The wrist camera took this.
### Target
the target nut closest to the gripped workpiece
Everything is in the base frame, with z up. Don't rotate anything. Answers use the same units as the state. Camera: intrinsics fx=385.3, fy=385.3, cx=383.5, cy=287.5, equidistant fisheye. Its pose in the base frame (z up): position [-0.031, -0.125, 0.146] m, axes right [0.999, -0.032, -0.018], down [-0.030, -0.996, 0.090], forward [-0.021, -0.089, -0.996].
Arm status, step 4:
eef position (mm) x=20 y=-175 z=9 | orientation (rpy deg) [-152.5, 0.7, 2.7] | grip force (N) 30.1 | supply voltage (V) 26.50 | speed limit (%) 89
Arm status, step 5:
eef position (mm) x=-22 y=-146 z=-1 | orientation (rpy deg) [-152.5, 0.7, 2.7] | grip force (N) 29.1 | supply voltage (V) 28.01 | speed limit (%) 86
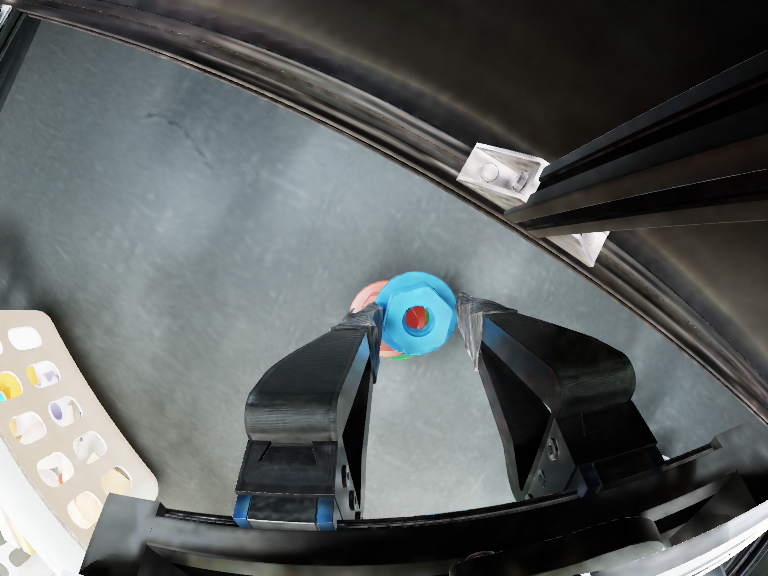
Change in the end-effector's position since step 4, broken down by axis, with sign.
x=-42 y=29 z=-10
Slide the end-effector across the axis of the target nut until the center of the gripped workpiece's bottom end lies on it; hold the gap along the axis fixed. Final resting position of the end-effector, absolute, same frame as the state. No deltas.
x=-34 y=-151 z=-1
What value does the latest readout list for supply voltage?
28.01 V
